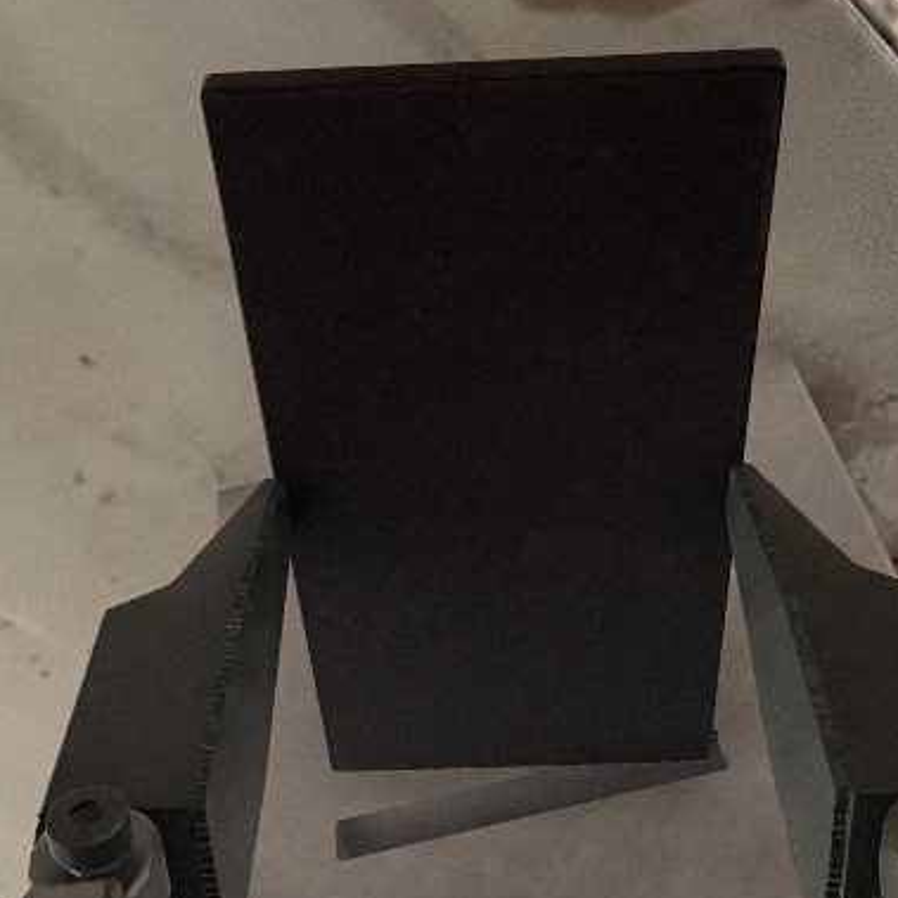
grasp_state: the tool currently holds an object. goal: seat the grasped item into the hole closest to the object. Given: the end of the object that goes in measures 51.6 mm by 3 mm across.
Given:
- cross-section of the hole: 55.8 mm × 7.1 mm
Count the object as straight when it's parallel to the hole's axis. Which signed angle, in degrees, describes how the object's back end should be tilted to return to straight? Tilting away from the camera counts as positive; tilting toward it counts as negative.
+9°

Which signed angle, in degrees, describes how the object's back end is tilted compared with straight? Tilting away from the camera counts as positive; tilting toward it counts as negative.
-9°

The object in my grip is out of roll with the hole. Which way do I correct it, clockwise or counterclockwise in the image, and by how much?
Counterclockwise, by 7°.

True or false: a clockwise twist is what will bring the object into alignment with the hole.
False

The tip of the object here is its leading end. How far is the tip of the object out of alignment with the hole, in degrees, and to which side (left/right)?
9 degrees, left

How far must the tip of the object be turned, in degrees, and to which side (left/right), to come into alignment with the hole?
9 degrees, right

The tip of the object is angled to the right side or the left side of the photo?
It is angled to the left side.
